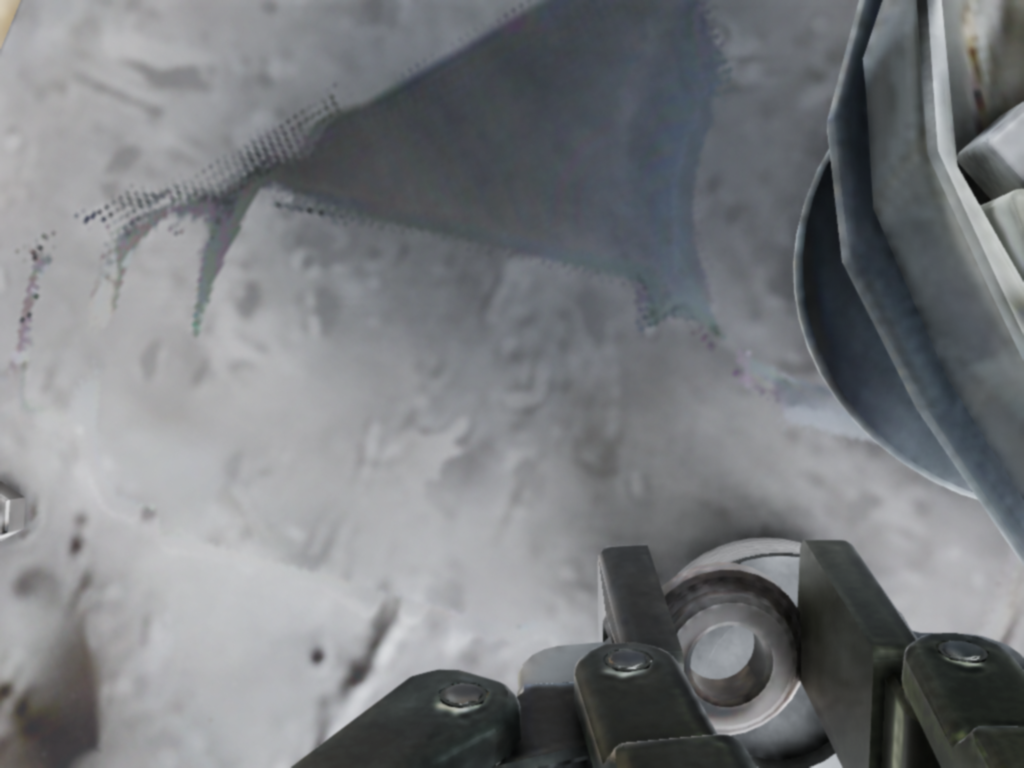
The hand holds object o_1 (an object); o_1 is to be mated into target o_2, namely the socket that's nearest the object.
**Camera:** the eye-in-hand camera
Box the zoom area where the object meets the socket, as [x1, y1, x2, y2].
[410, 248, 930, 768]
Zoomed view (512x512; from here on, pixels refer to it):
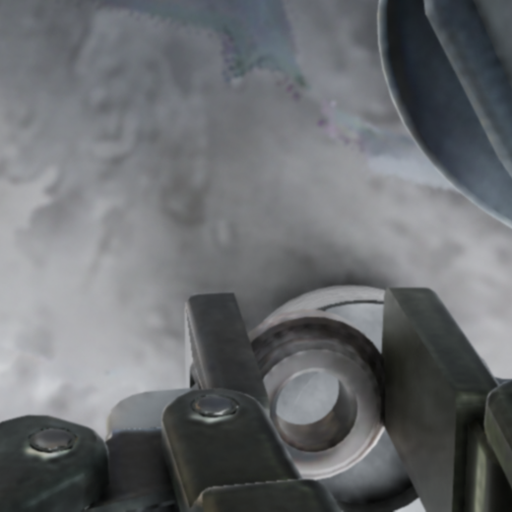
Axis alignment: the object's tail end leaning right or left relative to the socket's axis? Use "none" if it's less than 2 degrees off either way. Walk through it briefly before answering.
Leading end at (302, 388)
10 mm back along its center line: (314, 409)
If it were straight, that would be at (308, 402)
The difference has a component of 6.4 px right
At about 6.93 px/mm, that's 6.4 / 6.93 = 0.9 mm
Its tail end leans asin(0.9 / 10) = 5° that way, so its leading end points left
Answer: Right
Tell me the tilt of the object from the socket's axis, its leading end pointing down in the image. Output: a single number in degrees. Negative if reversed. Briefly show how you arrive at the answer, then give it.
Leading end at (302, 388)
10 mm back along its center line: (314, 409)
If it were straight, that would be at (308, 402)
The difference has a component of 6.7 px down in the image
At about 6.86 px/mm, that's 6.7 / 6.86 = 1.0 mm
Its tail end leans asin(1.0 / 10) = 6° that way, so its leading end points up in the image
Answer: -6
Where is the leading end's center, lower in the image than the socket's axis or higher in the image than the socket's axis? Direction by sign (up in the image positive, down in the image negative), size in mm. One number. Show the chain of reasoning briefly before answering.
Leading end at (302, 388), socket at (367, 435)
Gap along the axis ≈ 9.1 mm
Pushed straight in, it lands at (297, 376)
Its miss has a component of 57.4 px up in the image
Scale that way ≈ 6.17 px/mm
Offset = 57.4 / 6.17 = 9.3 mm
Answer: +9.3
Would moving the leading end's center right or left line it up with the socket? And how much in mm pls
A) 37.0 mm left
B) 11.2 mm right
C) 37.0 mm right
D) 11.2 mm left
B
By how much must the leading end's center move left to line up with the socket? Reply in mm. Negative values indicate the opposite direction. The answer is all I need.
-11.2
